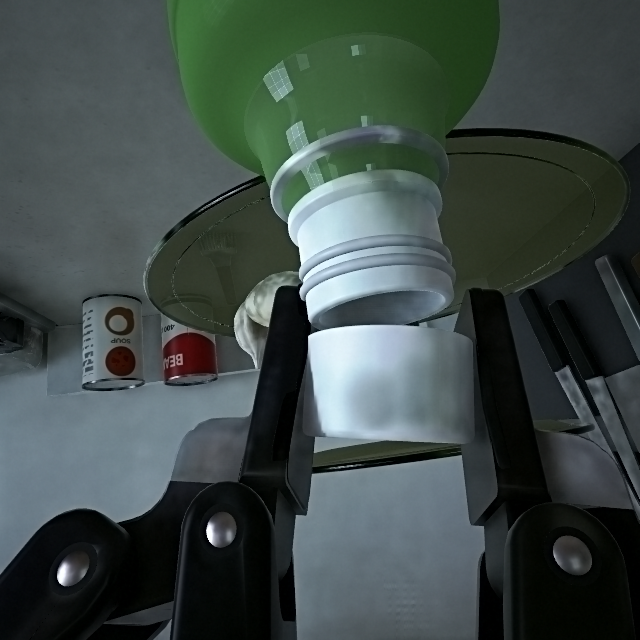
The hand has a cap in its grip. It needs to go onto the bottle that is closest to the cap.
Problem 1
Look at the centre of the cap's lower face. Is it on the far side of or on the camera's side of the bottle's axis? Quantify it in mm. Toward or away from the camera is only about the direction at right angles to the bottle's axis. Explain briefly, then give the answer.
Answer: Leading end at (386, 343), bottle at (381, 313)
Gap along the axis ≈ 4.6 mm
Pushed straight on, it lands at (382, 319)
Its miss has a component of 6.0 px away from the camera
Scale that way ≈ 1.4 px/mm
Offset = 6.0 / 1.4 = 4.3 mm
So: far side, 4.3 mm
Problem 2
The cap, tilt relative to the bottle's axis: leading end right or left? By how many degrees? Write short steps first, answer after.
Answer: Leading end at (386, 343)
10 mm back along its center line: (386, 399)
If it were straight, that would be at (396, 398)
The difference has a component of 10.7 px left
At about 5.68 px/mm, that's 10.7 / 5.68 = 1.9 mm
Its back end leans asin(1.9 / 10) = 11° that way, so its leading end points right
So: right, 11°
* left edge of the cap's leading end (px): (306, 343)
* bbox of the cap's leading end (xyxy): [305, 324, 472, 357]
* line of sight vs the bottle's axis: 75°
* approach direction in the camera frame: [-0.14, -0.95, 0.27]
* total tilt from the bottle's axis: 11°
